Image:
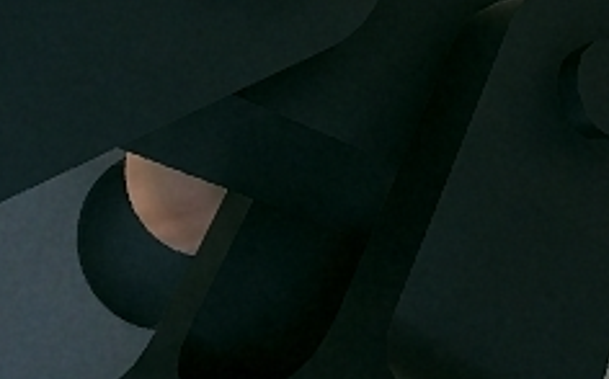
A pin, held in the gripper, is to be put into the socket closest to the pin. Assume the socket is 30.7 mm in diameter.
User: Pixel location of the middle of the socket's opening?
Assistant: (165, 238)

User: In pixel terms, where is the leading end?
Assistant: (203, 174)

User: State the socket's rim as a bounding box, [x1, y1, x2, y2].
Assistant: [76, 149, 245, 330]

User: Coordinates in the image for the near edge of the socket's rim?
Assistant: (79, 263)

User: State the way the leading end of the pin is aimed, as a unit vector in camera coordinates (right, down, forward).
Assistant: [-0.64, 0.19, 0.74]

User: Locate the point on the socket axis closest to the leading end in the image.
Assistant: (208, 227)

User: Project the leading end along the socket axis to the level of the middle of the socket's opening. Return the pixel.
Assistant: (160, 187)

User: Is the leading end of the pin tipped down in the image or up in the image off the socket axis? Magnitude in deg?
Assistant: 0°

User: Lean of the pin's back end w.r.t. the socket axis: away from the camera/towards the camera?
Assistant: towards

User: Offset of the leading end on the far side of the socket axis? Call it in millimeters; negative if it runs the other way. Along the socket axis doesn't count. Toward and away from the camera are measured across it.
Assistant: 1.5

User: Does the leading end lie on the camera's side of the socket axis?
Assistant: no

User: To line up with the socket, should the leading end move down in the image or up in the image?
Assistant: down
